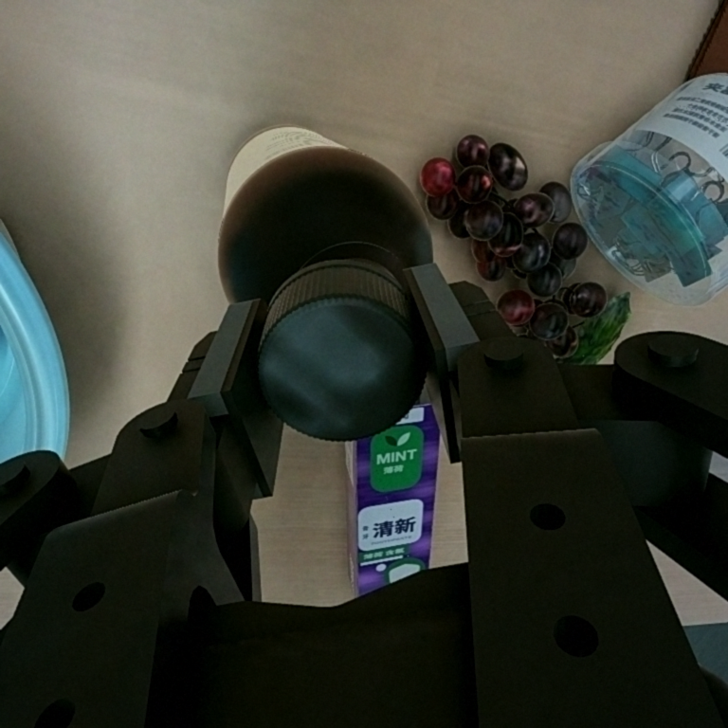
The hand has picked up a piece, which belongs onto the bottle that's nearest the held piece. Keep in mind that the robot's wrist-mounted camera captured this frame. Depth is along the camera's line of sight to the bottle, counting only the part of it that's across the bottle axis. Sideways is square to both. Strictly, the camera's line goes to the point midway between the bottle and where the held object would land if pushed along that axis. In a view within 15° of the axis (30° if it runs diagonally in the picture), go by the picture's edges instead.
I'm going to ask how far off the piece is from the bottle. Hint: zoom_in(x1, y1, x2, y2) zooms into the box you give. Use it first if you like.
zoom_in(150, 120, 520, 490)
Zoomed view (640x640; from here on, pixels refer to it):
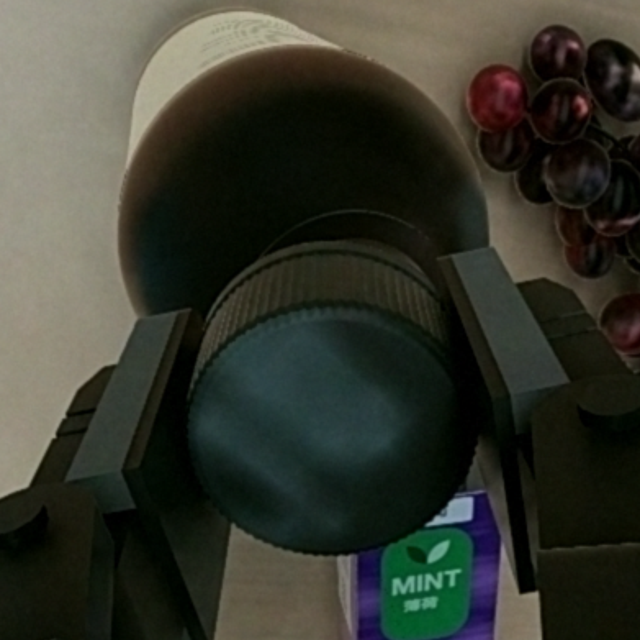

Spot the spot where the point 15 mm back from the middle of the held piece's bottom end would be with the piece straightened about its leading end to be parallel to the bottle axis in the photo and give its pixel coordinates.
(357, 428)

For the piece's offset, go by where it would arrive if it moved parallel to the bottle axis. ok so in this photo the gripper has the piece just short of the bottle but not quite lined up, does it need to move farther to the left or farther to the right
farther to the right

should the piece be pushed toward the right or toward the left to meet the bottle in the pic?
toward the right

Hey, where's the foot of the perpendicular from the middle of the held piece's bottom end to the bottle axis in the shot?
(385, 388)

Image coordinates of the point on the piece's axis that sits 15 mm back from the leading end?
(332, 431)

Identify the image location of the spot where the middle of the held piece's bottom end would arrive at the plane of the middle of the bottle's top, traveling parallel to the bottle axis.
(303, 306)

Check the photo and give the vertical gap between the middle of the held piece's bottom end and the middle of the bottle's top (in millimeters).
21 mm

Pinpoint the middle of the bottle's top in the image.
(350, 324)

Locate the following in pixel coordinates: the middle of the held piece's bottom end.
(331, 367)

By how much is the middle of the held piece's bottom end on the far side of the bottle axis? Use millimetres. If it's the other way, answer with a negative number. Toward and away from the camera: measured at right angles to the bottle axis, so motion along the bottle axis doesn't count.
-6

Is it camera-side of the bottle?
Yes.

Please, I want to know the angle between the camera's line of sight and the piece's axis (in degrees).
26°

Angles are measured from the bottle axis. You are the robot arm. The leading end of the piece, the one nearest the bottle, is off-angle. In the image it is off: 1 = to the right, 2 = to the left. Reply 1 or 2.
1
